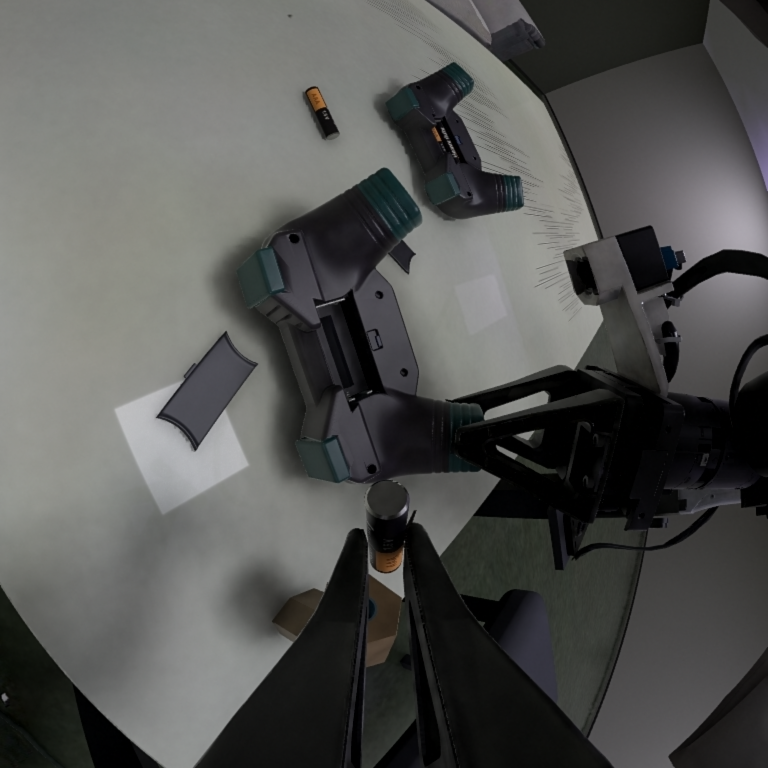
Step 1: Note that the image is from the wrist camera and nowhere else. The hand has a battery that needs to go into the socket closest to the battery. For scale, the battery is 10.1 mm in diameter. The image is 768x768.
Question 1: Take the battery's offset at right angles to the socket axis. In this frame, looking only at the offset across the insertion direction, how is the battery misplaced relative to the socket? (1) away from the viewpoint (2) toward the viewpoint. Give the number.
1
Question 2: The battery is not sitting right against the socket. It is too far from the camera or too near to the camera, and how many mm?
Too far from the camera, by 3 mm.
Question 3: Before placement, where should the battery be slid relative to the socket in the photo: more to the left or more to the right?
It should be slid more to the left.
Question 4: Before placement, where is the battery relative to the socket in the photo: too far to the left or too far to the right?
It's too far to the right.
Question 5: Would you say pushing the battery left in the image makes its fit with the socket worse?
No
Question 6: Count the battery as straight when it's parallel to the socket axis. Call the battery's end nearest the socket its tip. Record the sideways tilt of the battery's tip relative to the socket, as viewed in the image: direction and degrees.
Right, 4.5°
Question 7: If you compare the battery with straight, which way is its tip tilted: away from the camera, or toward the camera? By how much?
Away from the camera, 17.6 degrees
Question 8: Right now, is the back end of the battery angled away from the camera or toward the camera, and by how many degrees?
Toward the camera, 17.6 degrees
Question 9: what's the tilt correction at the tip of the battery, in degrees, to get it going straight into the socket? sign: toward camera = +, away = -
+17.6°
